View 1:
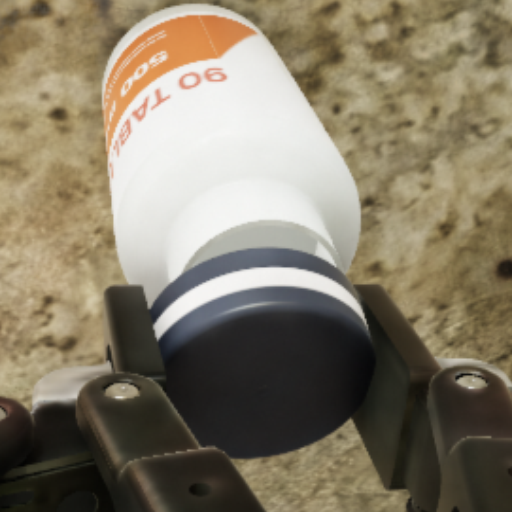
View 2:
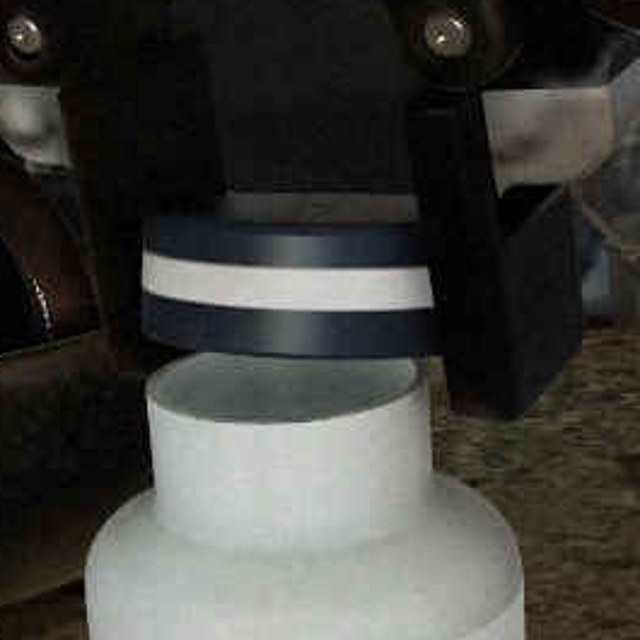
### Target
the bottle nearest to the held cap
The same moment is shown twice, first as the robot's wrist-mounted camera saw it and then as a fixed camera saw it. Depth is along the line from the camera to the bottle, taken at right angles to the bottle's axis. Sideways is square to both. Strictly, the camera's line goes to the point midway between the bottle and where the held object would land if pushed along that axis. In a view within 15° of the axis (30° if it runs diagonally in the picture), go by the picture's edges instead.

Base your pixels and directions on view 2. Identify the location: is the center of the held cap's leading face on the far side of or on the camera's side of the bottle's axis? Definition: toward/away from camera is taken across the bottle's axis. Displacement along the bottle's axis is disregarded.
Far side
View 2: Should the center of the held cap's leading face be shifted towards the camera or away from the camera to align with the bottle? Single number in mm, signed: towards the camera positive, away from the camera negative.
2.8
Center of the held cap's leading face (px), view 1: (252, 330)
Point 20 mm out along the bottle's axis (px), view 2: (272, 207)
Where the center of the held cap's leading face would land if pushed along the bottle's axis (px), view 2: (318, 367)
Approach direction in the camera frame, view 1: [0.03, -0.46, 0.89]
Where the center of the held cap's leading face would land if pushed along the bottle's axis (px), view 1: (248, 317)
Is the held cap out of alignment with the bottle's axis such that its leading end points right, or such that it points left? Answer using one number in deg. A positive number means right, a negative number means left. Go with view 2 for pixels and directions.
-5
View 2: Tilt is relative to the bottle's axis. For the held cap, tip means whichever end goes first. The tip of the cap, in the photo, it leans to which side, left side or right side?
left
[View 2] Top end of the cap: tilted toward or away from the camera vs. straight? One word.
away
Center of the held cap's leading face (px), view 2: (315, 332)
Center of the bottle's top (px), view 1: (261, 296)
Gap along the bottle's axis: 4.2 mm
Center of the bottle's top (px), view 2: (284, 377)
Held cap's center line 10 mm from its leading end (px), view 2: (318, 245)
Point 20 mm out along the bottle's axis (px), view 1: (282, 364)
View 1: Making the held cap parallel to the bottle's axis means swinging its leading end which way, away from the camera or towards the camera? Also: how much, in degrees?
Away, 9°
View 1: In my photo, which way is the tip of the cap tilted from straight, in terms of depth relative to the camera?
Toward the camera
